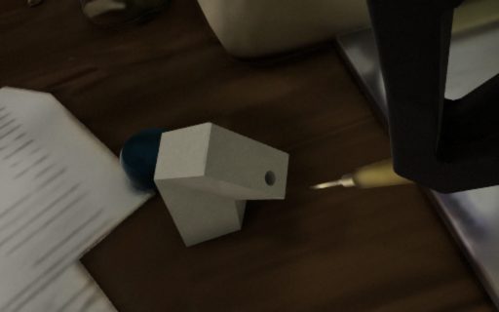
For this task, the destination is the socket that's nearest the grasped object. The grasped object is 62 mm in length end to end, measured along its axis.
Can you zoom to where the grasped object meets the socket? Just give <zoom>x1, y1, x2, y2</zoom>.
<zoom>220, 110, 410, 300</zoom>
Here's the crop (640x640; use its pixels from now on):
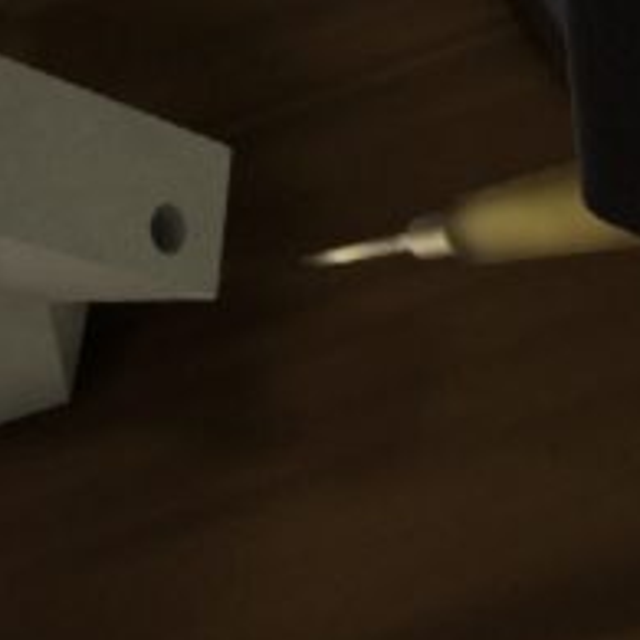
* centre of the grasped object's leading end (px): [299, 263]
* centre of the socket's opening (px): [168, 229]
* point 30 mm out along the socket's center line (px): [408, 213]
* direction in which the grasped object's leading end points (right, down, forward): [-0.57, 0.20, 0.79]
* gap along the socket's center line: 13.2 mm
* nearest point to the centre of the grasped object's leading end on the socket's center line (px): [265, 222]
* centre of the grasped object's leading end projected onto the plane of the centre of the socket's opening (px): [203, 267]

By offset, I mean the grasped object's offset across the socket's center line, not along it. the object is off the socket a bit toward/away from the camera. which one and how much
away, 5.3 mm

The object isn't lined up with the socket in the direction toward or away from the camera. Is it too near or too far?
Too far

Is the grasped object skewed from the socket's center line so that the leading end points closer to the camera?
no

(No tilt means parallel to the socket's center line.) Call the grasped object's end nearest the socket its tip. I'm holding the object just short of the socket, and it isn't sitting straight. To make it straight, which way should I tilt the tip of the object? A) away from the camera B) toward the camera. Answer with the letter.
B
